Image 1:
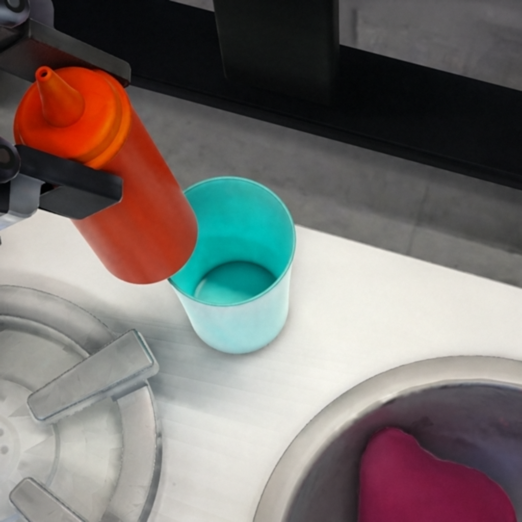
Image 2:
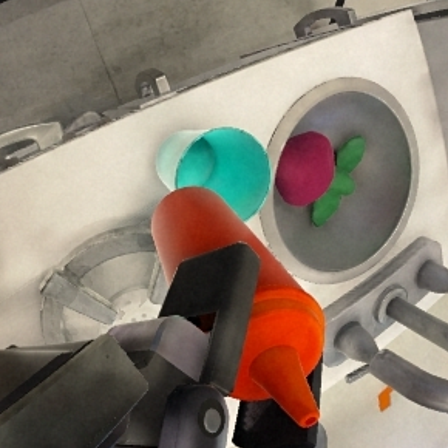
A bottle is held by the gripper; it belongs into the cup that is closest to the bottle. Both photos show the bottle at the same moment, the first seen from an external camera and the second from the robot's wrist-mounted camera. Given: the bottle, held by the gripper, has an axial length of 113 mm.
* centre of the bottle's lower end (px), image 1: (147, 236)
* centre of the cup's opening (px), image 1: (225, 239)
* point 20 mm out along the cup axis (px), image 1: (220, 216)
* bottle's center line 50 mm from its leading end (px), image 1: (107, 174)
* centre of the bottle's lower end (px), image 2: (191, 223)
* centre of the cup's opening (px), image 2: (225, 179)
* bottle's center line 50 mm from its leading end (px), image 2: (223, 278)
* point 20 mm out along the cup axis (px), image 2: (243, 187)
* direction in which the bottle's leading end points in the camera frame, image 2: [-0.25, -0.17, 0.95]
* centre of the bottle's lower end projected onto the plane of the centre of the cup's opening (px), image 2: (186, 219)
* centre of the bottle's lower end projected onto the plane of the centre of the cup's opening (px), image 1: (150, 244)
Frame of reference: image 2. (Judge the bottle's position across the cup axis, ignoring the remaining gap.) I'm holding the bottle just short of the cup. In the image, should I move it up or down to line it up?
up
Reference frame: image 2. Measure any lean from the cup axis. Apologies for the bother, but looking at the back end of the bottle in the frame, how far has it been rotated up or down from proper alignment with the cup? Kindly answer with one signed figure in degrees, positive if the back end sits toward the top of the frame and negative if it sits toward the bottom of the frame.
-4°
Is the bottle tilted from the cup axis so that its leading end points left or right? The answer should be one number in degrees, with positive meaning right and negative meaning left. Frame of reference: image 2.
5
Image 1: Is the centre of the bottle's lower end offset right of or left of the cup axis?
left
